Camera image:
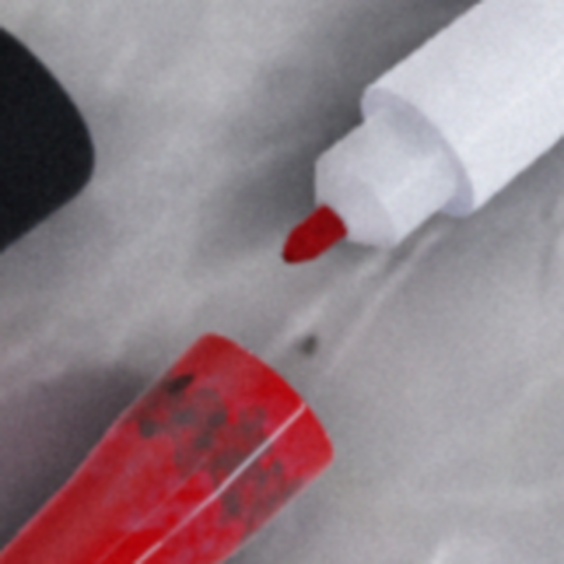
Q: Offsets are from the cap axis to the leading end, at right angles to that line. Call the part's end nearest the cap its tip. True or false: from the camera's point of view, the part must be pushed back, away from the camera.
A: False

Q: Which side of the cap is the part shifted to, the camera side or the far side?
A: The far side, 4.2 mm.

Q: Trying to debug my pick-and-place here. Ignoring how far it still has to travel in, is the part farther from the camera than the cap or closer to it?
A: Farther

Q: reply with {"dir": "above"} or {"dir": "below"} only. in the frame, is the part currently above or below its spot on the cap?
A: {"dir": "above"}

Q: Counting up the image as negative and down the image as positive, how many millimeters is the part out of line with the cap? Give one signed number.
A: -7.0 mm

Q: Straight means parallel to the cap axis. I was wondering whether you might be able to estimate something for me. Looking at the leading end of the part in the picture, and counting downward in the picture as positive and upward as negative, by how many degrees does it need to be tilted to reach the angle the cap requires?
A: +3.7°
